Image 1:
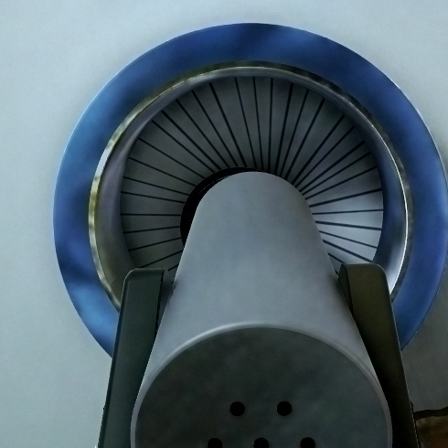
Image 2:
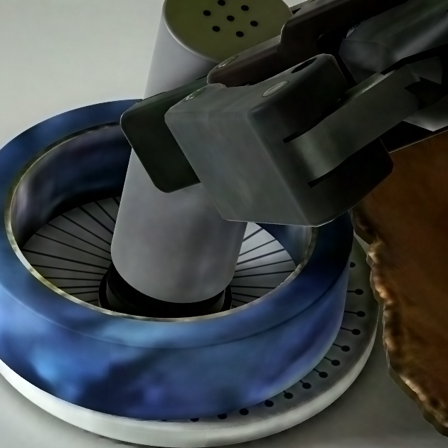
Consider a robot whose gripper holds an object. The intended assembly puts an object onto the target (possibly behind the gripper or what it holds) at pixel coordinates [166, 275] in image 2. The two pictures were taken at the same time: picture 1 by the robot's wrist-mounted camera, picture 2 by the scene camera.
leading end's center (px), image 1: [253, 230]
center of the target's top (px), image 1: [239, 232]
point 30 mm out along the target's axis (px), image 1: [235, 260]
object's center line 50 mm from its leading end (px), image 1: [256, 326]
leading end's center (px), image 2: [173, 256]
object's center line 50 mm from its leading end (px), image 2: [208, 109]
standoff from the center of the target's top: 3 mm
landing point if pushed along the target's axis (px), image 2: [172, 266]
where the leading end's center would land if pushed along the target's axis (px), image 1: [253, 228]
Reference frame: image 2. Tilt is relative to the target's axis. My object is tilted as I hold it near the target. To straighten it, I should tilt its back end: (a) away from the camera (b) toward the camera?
a
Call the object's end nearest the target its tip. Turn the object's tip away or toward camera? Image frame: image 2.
toward
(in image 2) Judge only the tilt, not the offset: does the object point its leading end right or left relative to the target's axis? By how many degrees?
left, 7°
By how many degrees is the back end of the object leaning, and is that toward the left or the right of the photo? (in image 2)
7°, toward the right.
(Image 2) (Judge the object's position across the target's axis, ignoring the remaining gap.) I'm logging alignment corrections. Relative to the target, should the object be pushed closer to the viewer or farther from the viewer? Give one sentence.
It should be pushed closer to the viewer.
